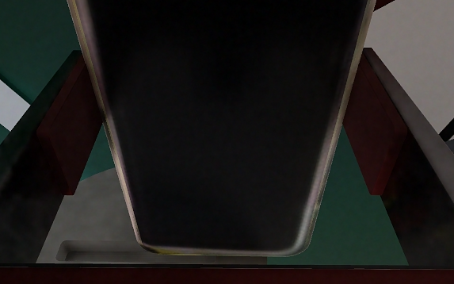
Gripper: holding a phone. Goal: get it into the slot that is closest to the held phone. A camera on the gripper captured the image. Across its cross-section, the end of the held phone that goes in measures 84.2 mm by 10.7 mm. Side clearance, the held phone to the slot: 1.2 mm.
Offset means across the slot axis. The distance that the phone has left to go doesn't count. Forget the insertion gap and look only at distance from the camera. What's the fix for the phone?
Move it away from the camera.
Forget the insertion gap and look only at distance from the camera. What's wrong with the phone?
Too close to the camera.
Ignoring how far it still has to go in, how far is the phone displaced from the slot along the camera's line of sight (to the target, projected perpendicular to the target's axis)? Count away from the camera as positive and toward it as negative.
-14.8 mm
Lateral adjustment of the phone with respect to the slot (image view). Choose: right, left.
Left
